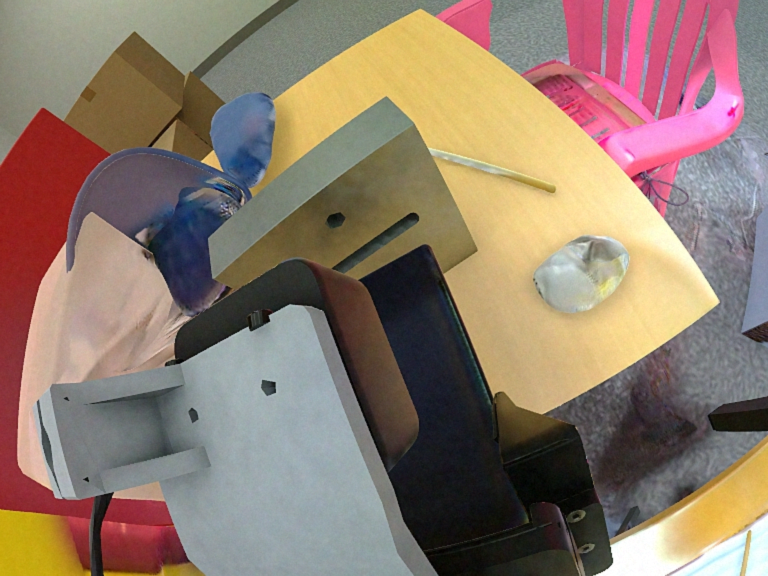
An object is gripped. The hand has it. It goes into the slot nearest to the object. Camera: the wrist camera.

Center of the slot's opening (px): [367, 250]
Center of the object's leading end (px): [375, 273]
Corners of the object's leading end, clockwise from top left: [323, 297], [425, 240], [431, 248], [331, 303]
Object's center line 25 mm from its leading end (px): [384, 304]
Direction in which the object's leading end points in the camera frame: [-0.21, -0.74, 0.64]
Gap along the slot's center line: 17.5 mm
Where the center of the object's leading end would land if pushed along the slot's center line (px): [365, 253]
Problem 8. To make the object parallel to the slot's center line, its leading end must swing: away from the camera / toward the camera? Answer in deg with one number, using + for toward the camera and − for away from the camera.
9
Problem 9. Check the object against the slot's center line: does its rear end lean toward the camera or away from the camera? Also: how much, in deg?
9 degrees toward
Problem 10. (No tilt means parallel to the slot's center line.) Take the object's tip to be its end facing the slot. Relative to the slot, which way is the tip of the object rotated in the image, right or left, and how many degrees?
Right, 9 degrees
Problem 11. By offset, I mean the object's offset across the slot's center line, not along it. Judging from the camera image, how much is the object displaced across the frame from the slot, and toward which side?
2.0 mm toward the left
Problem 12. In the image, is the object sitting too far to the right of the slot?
No
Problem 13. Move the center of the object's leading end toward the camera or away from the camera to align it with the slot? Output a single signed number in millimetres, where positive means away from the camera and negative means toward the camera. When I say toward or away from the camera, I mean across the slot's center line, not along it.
-2.0
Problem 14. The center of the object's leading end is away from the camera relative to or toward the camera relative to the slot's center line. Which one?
Away
